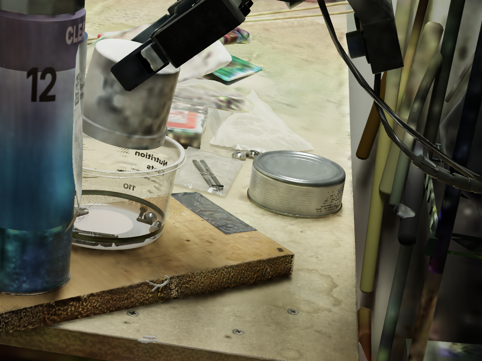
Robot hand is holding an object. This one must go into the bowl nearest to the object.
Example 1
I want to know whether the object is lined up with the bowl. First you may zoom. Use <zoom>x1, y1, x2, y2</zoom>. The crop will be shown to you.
<zoom>20, 0, 300, 280</zoom>
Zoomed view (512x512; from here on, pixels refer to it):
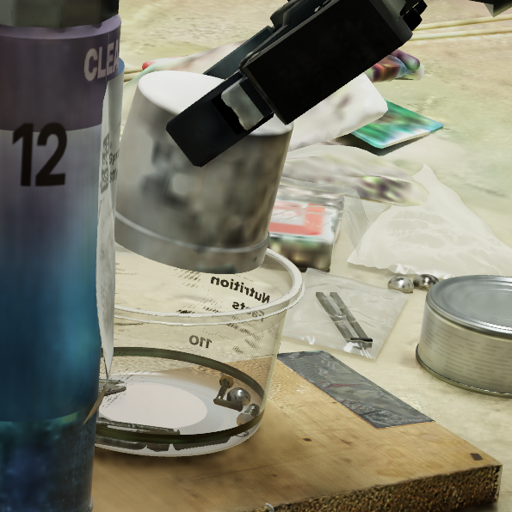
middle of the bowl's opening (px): x=163, y=266
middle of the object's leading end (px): x=180, y=235
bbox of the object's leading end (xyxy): [95, 198, 263, 274]
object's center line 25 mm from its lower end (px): x=195, y=179
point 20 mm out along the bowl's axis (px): x=168, y=221
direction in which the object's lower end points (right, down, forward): [-0.29, 0.88, 0.37]
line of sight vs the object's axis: 69.0 deg
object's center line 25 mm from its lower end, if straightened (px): x=186, y=176
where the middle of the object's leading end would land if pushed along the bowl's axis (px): x=176, y=275

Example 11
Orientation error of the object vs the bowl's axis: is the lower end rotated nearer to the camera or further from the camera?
further

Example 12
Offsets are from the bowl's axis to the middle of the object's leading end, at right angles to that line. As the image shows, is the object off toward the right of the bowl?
Yes

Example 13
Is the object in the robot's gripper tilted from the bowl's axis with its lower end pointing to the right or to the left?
left

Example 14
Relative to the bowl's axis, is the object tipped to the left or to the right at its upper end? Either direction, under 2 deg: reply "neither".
right

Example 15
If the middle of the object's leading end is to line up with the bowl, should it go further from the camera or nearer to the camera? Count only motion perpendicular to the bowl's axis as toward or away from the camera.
further

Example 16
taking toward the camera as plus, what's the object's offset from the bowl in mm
+9.6 mm
